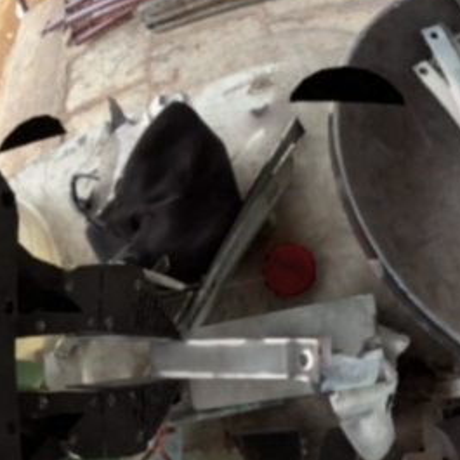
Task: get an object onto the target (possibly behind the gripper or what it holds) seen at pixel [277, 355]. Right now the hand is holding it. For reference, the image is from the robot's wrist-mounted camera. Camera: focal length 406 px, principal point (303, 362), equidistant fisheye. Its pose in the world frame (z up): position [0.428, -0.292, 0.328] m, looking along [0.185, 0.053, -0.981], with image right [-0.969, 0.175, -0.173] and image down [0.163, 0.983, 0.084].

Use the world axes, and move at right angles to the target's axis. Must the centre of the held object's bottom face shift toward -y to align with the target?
no

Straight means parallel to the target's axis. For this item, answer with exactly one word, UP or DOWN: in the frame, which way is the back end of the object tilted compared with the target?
DOWN

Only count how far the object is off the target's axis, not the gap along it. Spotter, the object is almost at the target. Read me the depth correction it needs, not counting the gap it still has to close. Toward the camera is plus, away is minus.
+11.8 mm

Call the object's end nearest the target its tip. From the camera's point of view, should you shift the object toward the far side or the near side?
The near side

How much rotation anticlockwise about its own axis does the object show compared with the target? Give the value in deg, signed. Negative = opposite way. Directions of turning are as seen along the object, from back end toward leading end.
-9

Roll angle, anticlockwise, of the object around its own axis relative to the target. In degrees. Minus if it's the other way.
-9

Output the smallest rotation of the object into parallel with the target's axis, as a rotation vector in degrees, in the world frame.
[2, 8, 0]

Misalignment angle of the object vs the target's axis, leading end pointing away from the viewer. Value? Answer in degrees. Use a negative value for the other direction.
8

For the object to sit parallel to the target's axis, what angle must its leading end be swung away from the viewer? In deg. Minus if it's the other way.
-8

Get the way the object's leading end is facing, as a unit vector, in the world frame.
[0.14, -0.03, -0.99]

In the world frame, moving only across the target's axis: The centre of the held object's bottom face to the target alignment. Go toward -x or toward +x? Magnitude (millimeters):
12.1 mm -x

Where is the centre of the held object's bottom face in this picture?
(253, 351)

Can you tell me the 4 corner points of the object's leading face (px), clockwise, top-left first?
(179, 338), (331, 335), (331, 365), (180, 367)

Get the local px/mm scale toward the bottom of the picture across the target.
1.6

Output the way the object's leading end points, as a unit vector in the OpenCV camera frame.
[0.03, -0.09, 1.00]

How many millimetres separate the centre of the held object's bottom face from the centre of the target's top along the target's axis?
Unclear from nearly end-on: about 0 to 25 mm. A side view would help.

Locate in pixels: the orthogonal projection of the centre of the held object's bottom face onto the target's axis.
(274, 356)

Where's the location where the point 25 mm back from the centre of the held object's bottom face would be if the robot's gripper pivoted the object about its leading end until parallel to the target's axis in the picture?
(240, 354)

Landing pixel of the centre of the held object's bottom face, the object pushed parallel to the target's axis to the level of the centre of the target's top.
(257, 350)
